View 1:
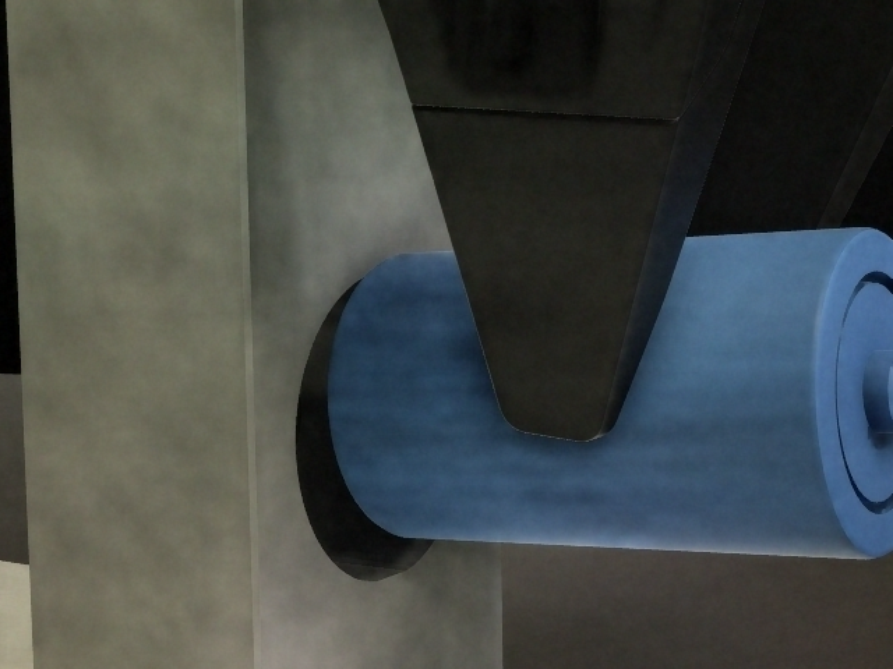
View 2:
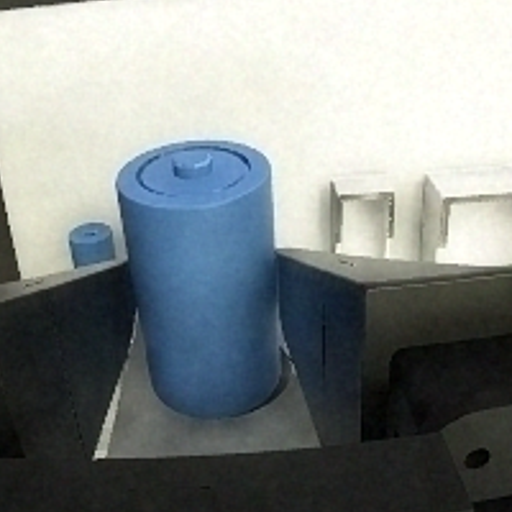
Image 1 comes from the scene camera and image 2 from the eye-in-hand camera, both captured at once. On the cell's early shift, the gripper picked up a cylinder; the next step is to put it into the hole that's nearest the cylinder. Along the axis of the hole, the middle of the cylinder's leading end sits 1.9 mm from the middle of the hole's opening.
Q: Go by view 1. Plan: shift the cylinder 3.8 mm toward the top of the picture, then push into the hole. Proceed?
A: No. That move goes the wrong way. Tilt the cylinder's rear end 3° toward the bottom of the picture, pivoting on its leading end. Move the cylinder 3.8 mm toward the bottom of the picture. Then guide it straight in.
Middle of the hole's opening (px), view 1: [388, 425]
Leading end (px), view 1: [406, 395]
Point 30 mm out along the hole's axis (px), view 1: [615, 443]
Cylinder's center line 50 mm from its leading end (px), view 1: [805, 393]
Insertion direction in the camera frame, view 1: [-0.85, -0.04, 0.53]
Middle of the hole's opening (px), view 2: [221, 371]
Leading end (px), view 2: [215, 374]
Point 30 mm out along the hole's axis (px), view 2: [209, 273]
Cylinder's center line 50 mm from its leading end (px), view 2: [196, 202]
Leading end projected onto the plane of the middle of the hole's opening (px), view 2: [216, 380]
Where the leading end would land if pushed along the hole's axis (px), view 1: [393, 394]
